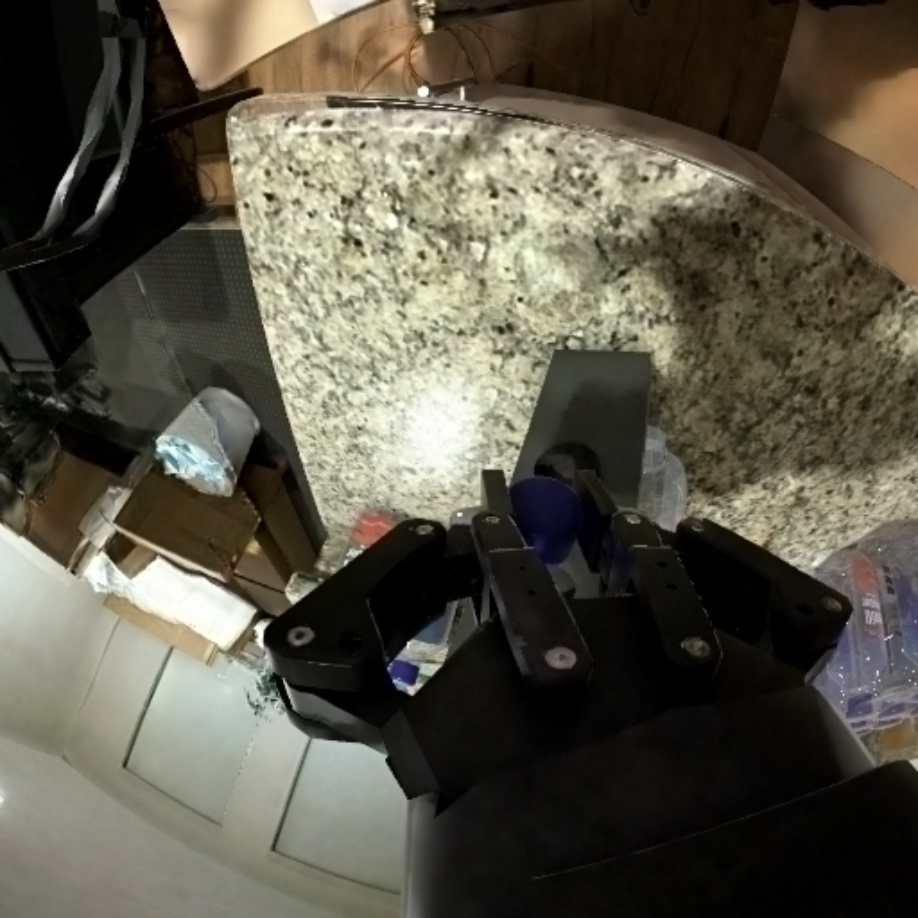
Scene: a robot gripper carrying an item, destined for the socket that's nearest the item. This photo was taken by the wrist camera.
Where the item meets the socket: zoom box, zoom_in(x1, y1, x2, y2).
zoom_in(440, 430, 640, 630)
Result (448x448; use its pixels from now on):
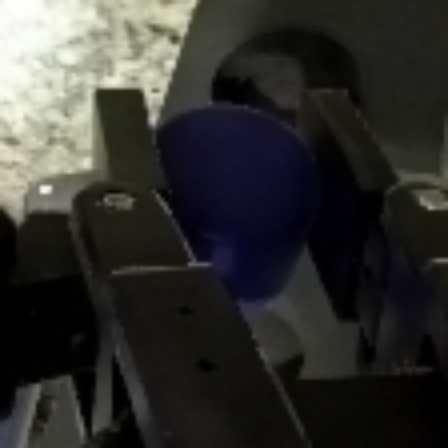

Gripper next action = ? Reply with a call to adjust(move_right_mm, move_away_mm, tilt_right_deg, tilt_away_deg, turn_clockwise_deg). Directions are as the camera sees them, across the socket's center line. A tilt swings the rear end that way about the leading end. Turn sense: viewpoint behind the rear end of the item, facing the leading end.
adjust(-4.8, -3.5, -18, -2, 0)
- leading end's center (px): (212, 243)
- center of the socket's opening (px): (214, 349)
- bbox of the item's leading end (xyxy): [126, 177, 296, 316]
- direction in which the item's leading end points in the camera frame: [-0.04, 0.73, 0.68]
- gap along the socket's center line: 31.1 mm
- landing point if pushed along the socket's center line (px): (234, 327)
